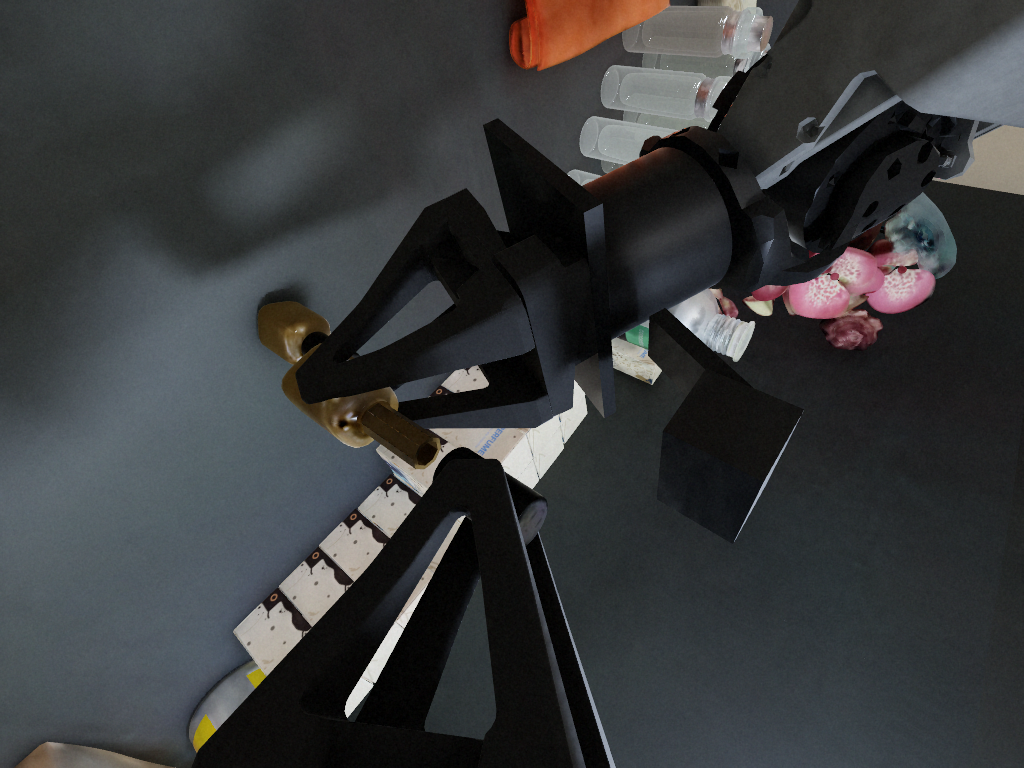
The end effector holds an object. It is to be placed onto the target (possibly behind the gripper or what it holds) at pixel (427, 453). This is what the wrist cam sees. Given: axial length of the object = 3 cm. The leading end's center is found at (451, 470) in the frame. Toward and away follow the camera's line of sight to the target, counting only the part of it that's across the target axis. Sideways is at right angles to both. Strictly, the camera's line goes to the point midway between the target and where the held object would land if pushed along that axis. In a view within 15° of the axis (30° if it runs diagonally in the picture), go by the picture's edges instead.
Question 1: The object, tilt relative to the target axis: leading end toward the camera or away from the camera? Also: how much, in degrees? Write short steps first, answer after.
Leading end at (451, 470)
20 mm back along its center line: (502, 505)
If it were straight, that would be at (504, 506)
The difference has a component of 1.7 px toward the camera
At about 1.49 px/mm, that's 1.7 / 1.49 = 1.1 mm
Its back end leans asin(1.1 / 20) = 3° that way, so its leading end points away from the camera
=> 3 degrees away
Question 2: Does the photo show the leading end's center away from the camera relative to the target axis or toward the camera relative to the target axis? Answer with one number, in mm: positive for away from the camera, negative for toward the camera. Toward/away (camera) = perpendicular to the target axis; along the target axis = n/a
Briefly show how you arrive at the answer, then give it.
Leading end at (451, 470), target at (427, 453)
Gap along the axis ≈ 14.6 mm
Pushed straight on, it lands at (417, 446)
Its miss has a component of 12.4 px toward the camera
Scale that way ≈ 1.84 px/mm
Offset = 12.4 / 1.84 = 6.7 mm
=> -6.7
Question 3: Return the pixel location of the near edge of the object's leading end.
(438, 461)
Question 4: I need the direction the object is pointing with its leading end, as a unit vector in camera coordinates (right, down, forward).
[-0.75, -0.38, 0.54]
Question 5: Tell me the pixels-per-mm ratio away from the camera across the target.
1.8
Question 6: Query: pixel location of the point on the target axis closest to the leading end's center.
(460, 476)
